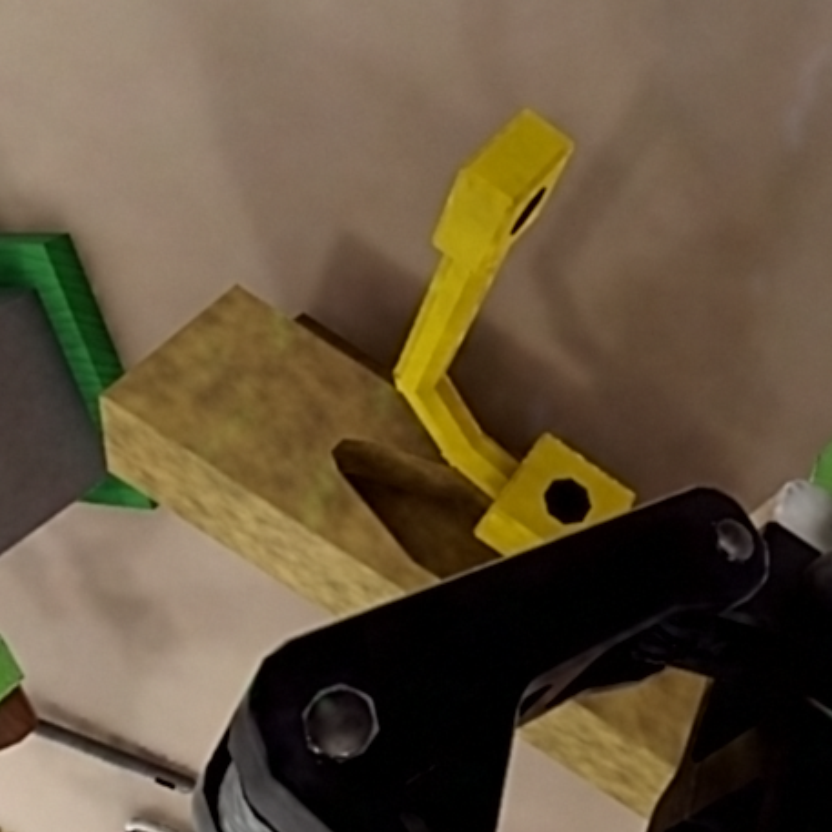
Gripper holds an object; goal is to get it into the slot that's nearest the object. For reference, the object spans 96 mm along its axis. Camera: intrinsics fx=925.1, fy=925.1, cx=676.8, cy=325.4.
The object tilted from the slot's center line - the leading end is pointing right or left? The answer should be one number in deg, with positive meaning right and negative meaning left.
-2

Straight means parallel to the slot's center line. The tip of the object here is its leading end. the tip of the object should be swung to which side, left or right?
right

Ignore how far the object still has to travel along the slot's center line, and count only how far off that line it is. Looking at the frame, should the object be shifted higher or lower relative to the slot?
Lower

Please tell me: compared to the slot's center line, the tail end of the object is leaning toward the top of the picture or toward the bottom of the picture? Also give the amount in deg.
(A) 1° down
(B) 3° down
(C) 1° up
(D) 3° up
B
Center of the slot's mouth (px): (491, 546)
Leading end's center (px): (544, 526)
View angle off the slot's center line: 26°
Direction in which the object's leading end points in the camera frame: [-0.43, 0.51, 0.74]
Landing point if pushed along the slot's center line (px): (540, 532)
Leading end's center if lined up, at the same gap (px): (494, 540)
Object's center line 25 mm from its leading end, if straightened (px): (577, 479)
